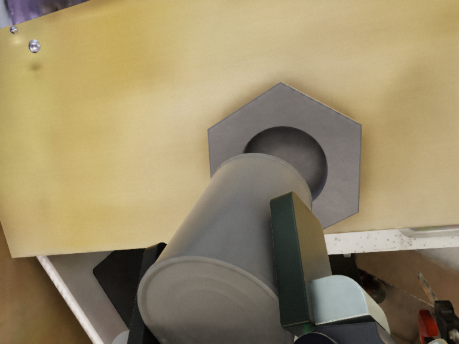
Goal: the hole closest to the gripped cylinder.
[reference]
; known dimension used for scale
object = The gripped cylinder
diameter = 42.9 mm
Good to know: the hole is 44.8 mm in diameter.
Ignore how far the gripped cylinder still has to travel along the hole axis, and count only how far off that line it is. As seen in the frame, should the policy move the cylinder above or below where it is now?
Above
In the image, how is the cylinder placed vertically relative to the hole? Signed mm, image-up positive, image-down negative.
-4.0 mm
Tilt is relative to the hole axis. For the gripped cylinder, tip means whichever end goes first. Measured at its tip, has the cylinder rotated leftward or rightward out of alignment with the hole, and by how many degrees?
Rightward, 5°
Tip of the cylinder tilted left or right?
Right
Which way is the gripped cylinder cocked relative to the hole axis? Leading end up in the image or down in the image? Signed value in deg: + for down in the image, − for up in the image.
-13
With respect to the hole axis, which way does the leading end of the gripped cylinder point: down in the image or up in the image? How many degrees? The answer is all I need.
up, 13°
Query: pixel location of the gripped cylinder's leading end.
[258, 200]
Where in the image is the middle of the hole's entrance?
[282, 170]
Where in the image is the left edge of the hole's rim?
[238, 168]
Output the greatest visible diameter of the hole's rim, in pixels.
89 px
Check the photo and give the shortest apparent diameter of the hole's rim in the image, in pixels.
86 px
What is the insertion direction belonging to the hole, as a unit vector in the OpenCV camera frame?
[0.19, -0.23, 0.95]
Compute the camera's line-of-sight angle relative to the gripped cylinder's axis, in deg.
33°
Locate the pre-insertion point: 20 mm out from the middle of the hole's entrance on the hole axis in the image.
[279, 180]
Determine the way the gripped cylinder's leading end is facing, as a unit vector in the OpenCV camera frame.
[0.27, -0.44, 0.86]
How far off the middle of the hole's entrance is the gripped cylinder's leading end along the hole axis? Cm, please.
Unclear from nearly end-on: about 3.30 to 5.30 cm. A side view would settle it.
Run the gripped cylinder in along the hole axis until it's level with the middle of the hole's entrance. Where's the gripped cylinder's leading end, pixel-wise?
[267, 177]
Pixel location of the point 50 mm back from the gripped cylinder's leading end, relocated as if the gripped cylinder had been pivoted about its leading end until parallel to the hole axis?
[237, 257]
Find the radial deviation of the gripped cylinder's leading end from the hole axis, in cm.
0.83 cm
